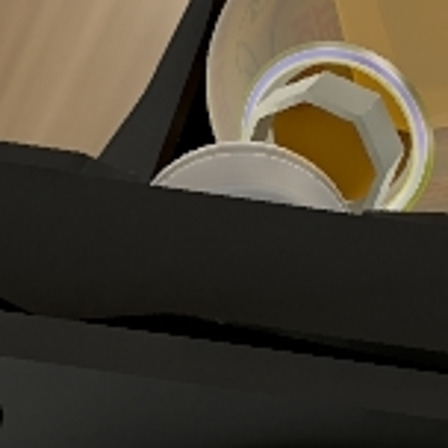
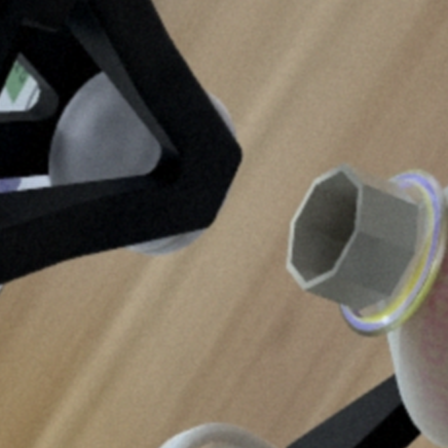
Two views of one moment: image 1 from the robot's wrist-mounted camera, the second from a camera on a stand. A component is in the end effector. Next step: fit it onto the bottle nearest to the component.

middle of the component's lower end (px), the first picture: (242, 250)
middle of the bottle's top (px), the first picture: (307, 168)
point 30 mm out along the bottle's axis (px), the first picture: (245, 238)
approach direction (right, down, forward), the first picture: [0.34, -0.19, 0.92]
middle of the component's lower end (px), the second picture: (170, 171)
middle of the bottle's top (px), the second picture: (324, 226)
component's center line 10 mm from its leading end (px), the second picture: (130, 154)
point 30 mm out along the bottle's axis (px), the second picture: (182, 171)
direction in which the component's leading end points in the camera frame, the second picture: [0.62, 0.25, 0.74]
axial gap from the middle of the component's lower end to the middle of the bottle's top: 32.2 mm
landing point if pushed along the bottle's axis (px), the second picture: (323, 230)
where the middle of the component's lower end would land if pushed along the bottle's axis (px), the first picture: (309, 173)

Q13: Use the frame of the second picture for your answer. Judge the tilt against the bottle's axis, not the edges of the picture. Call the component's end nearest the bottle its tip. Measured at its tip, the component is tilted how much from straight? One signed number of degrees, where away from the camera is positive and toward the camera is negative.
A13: +18°

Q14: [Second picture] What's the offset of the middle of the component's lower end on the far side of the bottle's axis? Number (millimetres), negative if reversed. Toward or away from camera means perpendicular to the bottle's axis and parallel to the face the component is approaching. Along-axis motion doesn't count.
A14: -0.3
